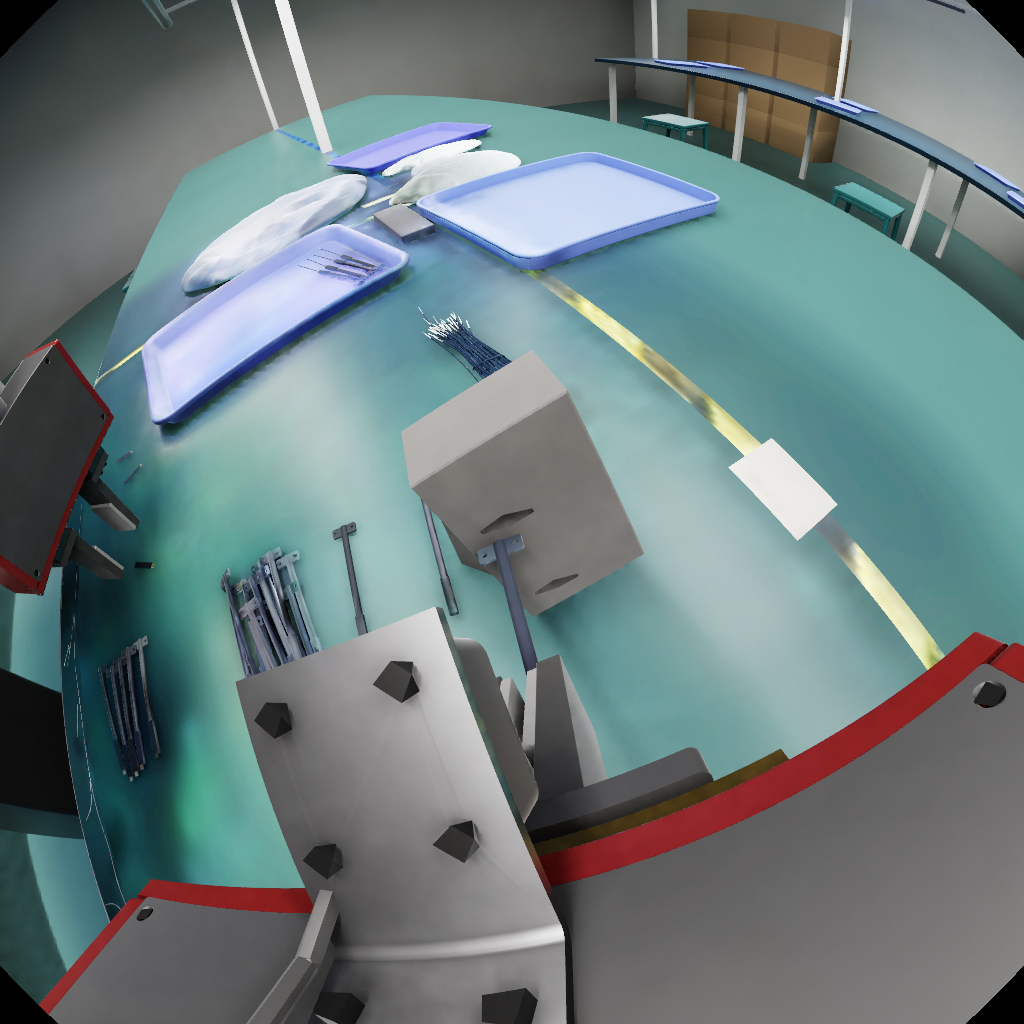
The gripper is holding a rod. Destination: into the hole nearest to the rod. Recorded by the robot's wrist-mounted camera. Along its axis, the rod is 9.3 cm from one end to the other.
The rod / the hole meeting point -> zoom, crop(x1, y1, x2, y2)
crop(420, 490, 630, 700)
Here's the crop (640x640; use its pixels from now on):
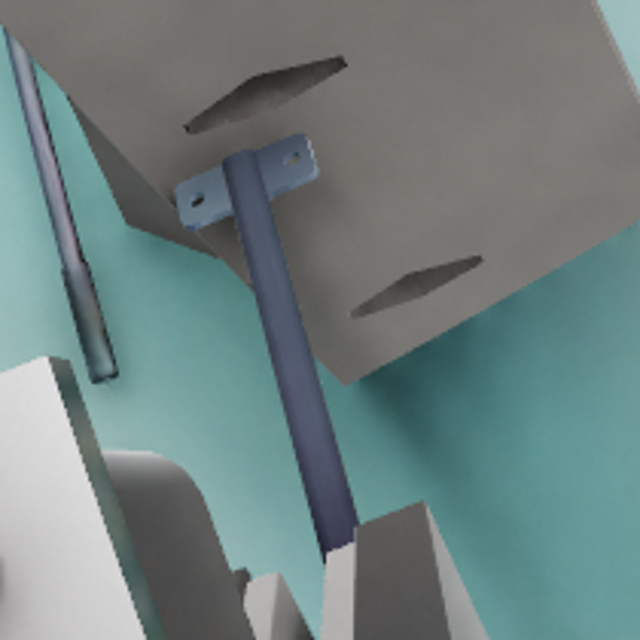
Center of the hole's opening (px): [263, 93]
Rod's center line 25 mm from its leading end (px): [279, 313]
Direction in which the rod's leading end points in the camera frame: [-0.21, -0.66, 0.73]
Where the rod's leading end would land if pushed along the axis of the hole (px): [234, 146]
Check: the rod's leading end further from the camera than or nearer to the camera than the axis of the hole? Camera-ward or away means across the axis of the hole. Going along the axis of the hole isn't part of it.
Further
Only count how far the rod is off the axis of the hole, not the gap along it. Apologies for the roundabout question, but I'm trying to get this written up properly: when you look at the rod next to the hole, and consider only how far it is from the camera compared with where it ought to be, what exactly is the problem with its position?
It's too far from the camera
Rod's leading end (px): [238, 159]
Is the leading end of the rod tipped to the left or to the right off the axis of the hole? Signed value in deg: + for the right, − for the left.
3.9
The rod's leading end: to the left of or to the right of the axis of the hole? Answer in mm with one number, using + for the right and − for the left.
-5.8
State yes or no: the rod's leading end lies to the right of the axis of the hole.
No
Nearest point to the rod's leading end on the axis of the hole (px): [268, 105]
